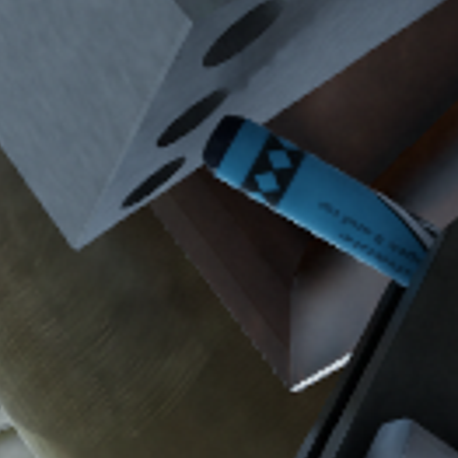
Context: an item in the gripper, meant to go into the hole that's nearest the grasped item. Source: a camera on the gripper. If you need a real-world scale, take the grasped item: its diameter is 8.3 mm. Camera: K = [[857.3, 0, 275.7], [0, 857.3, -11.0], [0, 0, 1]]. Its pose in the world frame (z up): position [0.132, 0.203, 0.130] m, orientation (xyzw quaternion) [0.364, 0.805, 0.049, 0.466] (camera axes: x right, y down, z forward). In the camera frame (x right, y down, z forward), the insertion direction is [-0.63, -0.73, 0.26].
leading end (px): (210, 134)
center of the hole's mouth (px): (193, 117)
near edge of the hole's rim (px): (187, 109)
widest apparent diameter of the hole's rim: 94 px
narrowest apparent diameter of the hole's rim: 19 px
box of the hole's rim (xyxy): [155, 87, 229, 147]
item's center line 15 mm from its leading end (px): (313, 193)
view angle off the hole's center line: 78 degrees
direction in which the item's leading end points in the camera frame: [-0.87, -0.49, 0.06]
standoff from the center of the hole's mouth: 3 mm
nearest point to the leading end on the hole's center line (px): (205, 133)
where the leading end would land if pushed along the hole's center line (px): (198, 118)
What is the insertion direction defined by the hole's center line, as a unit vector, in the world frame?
[0.00, -1.00, 0.00]
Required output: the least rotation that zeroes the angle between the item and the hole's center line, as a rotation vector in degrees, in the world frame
[23, 0, -3]
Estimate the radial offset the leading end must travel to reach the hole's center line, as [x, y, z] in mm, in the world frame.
[-1.9, 0.0, 1.3]
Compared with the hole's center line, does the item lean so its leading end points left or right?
left
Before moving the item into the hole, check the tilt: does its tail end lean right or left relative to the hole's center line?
right
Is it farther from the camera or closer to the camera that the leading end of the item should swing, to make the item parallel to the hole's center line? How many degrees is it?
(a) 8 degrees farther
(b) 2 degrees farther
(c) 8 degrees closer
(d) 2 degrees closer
a
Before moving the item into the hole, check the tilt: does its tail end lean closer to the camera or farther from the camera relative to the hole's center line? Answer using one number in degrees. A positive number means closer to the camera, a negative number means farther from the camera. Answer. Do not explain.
-8
